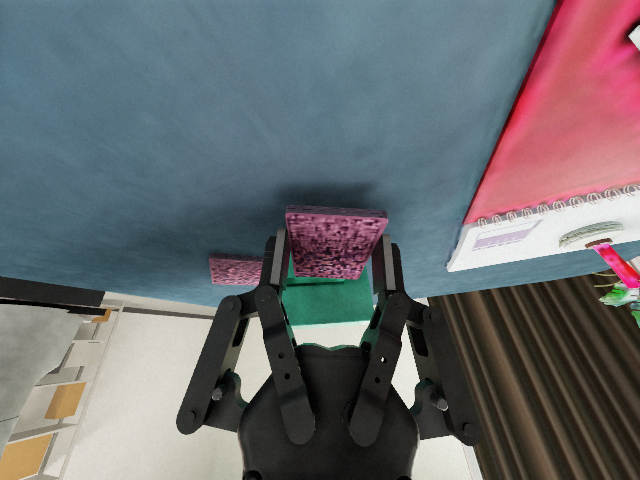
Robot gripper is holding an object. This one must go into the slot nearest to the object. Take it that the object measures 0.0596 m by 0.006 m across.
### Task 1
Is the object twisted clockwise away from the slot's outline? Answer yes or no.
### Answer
Yes
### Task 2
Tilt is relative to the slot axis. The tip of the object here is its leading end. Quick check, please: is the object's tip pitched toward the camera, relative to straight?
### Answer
Yes
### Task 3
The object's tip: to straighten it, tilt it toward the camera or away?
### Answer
Away, by 4°.
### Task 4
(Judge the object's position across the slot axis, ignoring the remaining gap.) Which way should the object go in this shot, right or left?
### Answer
It should go left.
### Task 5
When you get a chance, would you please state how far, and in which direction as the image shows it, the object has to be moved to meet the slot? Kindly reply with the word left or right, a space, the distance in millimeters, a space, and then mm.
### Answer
left 7 mm
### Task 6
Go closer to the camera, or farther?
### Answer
Closer.
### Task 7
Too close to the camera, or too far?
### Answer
Too far.
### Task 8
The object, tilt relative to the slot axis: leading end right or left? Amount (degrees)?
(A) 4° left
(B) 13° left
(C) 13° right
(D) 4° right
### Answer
D
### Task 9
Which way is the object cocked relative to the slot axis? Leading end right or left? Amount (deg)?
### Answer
4° right
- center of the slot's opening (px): (317, 280)
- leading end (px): (326, 275)
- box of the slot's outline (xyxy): [284, 275, 348, 287]
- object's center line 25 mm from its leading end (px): (328, 262)
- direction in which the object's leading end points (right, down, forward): [-0.04, 0.55, 0.84]
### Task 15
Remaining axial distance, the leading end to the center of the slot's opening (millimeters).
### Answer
Unclear at this size: about 0 to 16 mm. A closer look would help.
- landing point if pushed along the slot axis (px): (324, 279)
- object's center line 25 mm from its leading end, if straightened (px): (329, 265)
